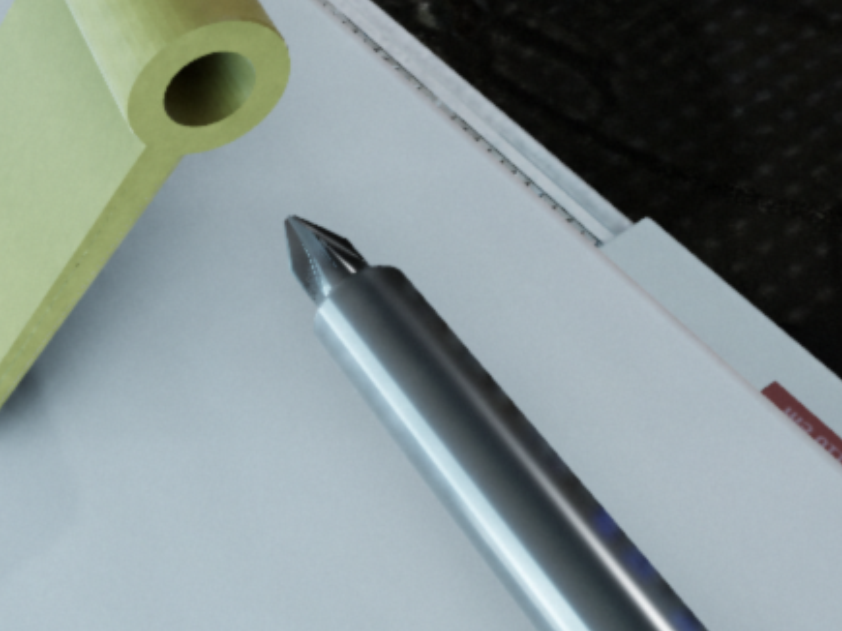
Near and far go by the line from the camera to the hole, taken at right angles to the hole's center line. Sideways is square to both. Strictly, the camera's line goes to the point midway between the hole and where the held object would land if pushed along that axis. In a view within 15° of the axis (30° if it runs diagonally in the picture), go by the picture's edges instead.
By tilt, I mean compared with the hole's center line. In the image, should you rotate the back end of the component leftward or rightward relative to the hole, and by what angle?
Leftward, 7°
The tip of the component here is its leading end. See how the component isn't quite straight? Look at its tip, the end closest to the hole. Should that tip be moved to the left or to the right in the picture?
Right
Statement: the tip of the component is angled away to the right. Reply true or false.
false
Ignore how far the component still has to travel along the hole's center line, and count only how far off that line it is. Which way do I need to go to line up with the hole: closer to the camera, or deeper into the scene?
Deeper into the scene.
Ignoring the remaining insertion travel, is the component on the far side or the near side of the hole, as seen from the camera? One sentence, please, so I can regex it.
It is on the near side.
